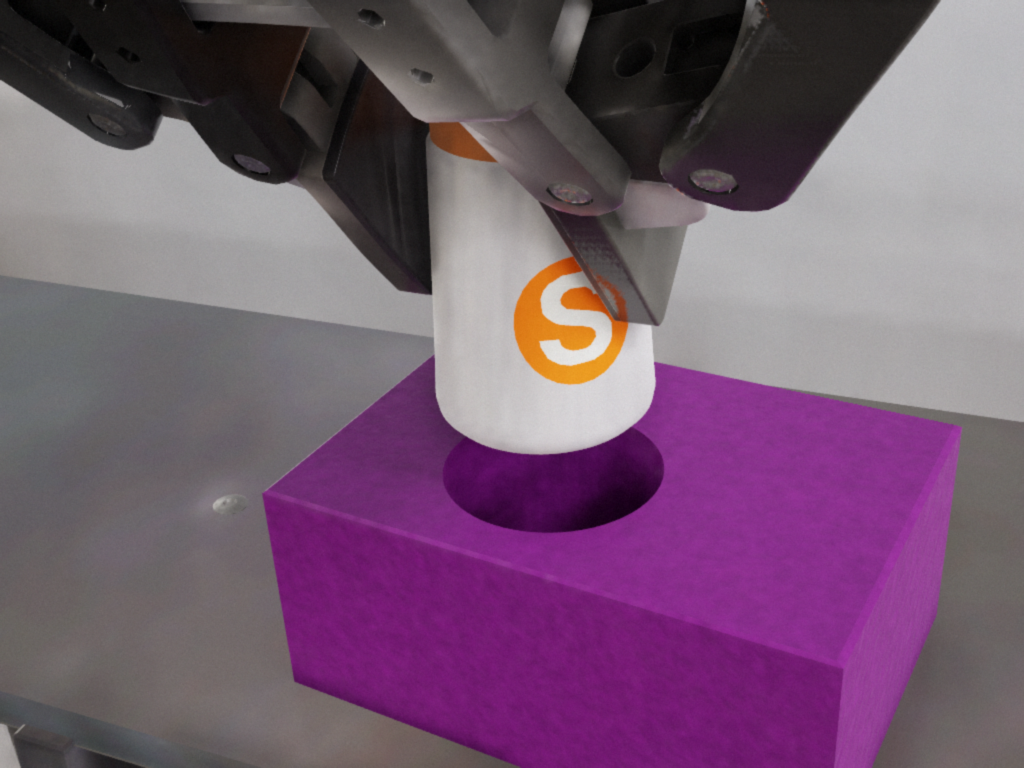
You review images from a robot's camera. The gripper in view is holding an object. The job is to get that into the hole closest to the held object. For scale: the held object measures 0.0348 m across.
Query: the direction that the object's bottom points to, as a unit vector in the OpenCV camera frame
[0.06, 0.87, 0.50]
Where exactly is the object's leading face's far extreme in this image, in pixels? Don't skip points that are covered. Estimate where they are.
(544, 353)
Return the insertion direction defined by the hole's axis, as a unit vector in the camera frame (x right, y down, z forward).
[0.05, 0.87, 0.49]
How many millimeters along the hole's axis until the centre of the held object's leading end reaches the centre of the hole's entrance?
9 mm
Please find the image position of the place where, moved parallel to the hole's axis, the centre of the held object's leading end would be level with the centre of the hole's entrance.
(548, 452)
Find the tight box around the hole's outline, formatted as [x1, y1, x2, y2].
[442, 411, 663, 532]
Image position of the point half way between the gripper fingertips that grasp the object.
(544, 252)
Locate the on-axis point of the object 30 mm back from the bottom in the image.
(537, 230)
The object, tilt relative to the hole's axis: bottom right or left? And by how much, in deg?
0 degrees
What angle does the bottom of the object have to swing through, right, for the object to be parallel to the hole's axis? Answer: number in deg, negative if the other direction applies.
0
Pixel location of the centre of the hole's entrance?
(552, 467)
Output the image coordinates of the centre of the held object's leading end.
(546, 403)
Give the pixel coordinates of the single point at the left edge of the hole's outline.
(442, 471)
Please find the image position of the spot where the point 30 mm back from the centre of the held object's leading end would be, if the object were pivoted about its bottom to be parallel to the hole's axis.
(538, 229)
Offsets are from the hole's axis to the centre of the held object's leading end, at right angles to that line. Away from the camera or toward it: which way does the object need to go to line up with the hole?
toward
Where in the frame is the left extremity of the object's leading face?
(442, 408)
